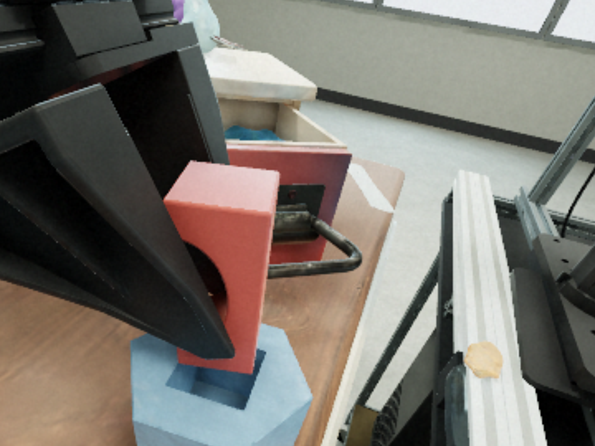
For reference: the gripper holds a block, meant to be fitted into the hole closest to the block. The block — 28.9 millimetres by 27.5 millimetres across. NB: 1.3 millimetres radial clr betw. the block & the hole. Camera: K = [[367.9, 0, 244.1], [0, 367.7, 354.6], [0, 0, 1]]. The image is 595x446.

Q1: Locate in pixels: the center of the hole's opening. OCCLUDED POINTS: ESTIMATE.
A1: (218, 367)
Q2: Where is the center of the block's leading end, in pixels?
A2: (221, 342)
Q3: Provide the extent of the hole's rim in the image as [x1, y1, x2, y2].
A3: [164, 330, 266, 411]
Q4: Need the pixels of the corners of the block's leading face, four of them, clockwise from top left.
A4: (195, 314), (260, 323), (252, 375), (177, 364)
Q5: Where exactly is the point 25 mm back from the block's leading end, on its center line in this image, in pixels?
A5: (223, 290)
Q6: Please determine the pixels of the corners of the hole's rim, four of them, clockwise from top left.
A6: (197, 330), (266, 351), (244, 411), (164, 385)
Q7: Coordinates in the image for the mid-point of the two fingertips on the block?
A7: (232, 329)
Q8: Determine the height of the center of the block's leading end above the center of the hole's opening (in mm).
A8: 4.9
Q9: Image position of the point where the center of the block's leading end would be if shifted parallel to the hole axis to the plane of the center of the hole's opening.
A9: (221, 351)
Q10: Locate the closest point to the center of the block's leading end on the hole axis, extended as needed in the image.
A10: (219, 358)
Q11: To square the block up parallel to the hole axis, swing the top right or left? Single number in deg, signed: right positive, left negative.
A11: 3
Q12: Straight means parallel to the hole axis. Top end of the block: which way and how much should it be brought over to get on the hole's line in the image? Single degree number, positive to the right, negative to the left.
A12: 3°
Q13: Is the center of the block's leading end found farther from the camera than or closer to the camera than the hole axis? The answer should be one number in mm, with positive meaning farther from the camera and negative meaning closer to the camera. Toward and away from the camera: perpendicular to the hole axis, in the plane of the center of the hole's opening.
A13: 8.6
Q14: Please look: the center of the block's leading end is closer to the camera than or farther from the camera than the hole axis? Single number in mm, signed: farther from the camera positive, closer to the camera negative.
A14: 8.6
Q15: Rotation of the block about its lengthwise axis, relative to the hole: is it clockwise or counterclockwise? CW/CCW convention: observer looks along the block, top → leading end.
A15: counterclockwise
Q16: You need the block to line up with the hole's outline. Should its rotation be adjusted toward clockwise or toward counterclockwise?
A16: It should be adjusted toward clockwise.
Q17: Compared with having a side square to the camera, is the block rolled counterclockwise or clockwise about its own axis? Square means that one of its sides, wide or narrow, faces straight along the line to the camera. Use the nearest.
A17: clockwise
